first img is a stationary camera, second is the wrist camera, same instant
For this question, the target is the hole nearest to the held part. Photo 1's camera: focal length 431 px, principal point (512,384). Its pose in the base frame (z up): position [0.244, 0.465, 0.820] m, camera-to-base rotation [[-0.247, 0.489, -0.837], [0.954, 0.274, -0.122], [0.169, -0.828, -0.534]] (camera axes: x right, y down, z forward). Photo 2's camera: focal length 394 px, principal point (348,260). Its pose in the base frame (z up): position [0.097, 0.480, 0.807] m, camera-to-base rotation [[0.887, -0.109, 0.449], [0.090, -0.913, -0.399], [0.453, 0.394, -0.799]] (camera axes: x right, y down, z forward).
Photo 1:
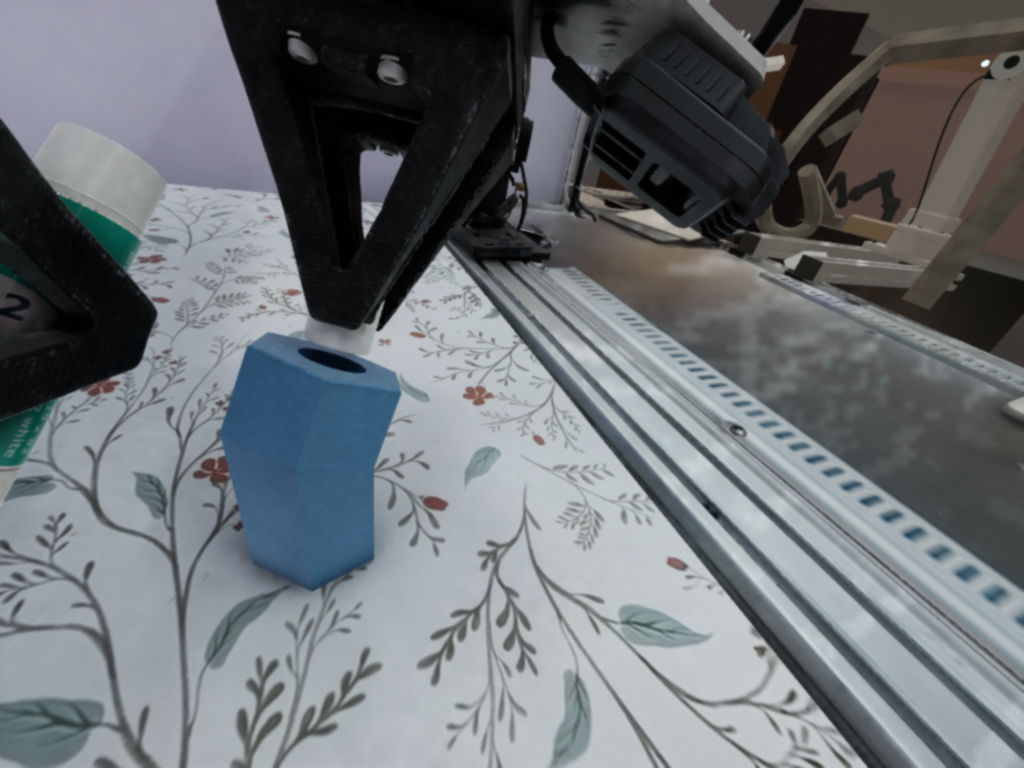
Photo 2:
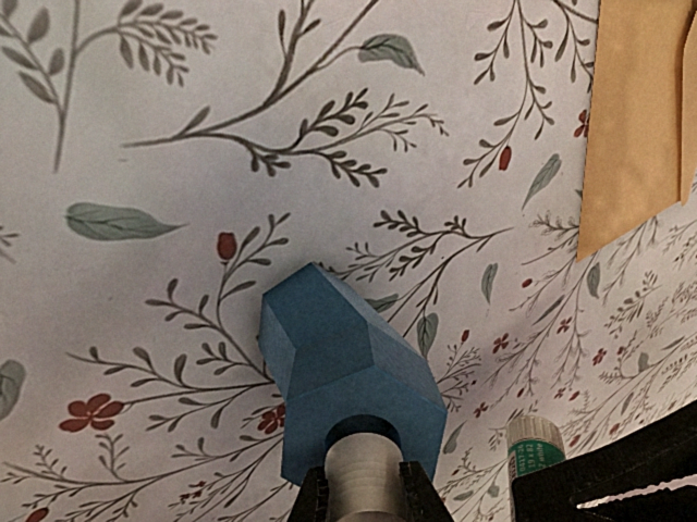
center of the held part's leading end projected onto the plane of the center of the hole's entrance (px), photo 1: (331,360)
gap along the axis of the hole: 4.9 mm
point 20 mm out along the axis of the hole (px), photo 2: (368,515)
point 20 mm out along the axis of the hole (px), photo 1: (353,299)
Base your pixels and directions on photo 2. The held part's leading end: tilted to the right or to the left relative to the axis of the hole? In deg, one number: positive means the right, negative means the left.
1
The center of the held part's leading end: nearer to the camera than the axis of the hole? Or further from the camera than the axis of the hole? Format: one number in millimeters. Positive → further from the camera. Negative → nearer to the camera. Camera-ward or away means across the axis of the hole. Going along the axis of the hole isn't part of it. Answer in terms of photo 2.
0.4
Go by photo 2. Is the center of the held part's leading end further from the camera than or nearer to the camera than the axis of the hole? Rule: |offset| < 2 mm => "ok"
ok
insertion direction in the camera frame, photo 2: [-0.03, -0.29, 0.96]
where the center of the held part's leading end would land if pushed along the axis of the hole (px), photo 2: (362,448)
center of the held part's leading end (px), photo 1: (336,345)
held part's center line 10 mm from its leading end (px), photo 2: (366,498)
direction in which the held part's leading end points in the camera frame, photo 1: [-0.31, 0.94, 0.12]
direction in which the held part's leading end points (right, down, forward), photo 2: [-0.02, -0.35, 0.94]
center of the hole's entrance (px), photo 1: (333,360)
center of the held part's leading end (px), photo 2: (363,462)
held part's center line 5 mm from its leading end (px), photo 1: (341,329)
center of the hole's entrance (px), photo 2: (362,446)
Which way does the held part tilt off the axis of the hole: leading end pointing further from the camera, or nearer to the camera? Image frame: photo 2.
nearer
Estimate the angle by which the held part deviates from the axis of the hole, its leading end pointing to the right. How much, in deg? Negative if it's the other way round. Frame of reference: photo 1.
3
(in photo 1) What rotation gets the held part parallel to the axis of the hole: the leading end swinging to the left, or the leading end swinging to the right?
left
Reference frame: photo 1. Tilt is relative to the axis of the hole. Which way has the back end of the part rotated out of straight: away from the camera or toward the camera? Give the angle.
Away from the camera, 2°
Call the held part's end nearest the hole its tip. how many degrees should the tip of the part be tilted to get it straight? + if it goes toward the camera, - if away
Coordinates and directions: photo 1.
-2°
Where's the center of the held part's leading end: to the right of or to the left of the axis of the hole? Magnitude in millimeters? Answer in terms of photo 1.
0.4 mm left
